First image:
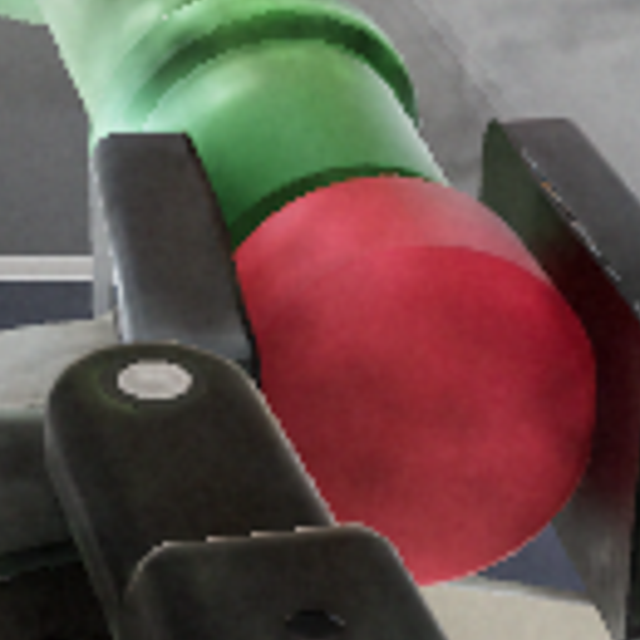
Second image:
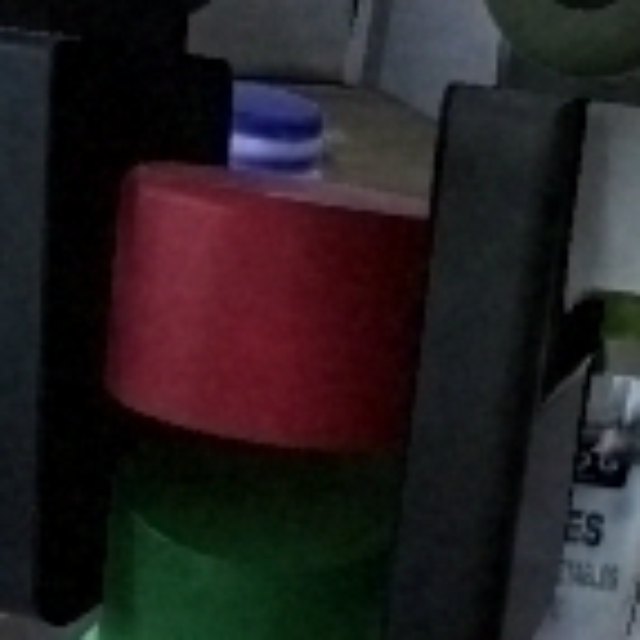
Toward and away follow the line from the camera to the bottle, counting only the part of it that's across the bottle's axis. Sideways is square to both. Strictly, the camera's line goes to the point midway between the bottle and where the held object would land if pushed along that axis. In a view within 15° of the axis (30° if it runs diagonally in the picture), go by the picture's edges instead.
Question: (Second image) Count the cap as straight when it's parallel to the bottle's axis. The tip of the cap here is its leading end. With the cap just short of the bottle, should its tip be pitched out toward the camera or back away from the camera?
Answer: Back away from the camera
